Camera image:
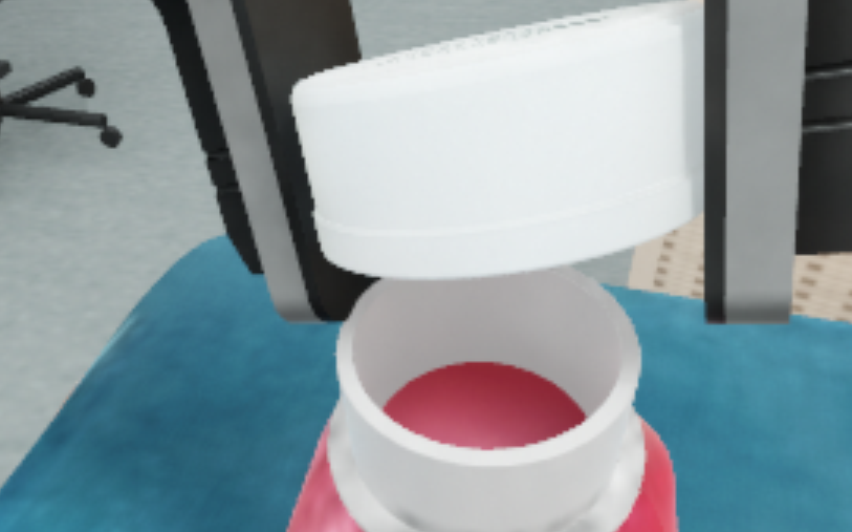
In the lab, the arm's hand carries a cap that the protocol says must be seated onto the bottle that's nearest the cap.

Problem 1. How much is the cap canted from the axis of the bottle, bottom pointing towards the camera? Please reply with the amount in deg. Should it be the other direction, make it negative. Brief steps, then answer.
If it were straight, the cap would be seen about 55° from end-on
It's seen about 75° from end-on
Its tail end leans 75 - 55 = 20° away from the camera, so its bottom points towards the camera
So: 20
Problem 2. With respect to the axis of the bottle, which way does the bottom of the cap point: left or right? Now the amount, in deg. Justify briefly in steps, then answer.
Bottom at [507, 211]
10 mm back along its center line: [495, 114]
If it were straight, that would be at [511, 125]
The difference has a component of 16.1 px left
At about 10.3 px/mm, that's 16.1 / 10.3 = 1.6 mm
Its tail end leans asin(1.6 / 10) = 9° that way, so its bottom points right
So: 9° right
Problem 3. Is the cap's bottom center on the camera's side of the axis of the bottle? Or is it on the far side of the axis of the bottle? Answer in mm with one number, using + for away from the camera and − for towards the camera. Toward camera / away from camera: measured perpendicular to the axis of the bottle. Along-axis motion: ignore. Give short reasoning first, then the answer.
Bottom at [507, 211], bottle at [484, 341]
Gap along the axis ≈ 13.0 mm
Pushed straight on, it lands at [502, 301]
Its miss has a component of 39.9 px away from the camera
Scale that way ≈ 5.97 px/mm
Offset = 39.9 / 5.97 = 6.7 mm
So: 6.7
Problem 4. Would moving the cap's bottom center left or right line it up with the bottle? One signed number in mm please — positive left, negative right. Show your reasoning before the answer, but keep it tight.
Bottom at [507, 211], bottle at [484, 341]
Gap along the axis ≈ 13.0 mm
Pushed straight on, it lands at [502, 301]
Its miss has a component of 17.2 px right
Scale that way ≈ 8.73 px/mm
Offset = 17.2 / 8.73 = 2.0 mm
So: 2.0
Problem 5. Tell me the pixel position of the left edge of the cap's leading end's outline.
[326, 237]
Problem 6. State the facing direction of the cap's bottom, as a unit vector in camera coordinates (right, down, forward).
[0.19, 0.90, 0.39]
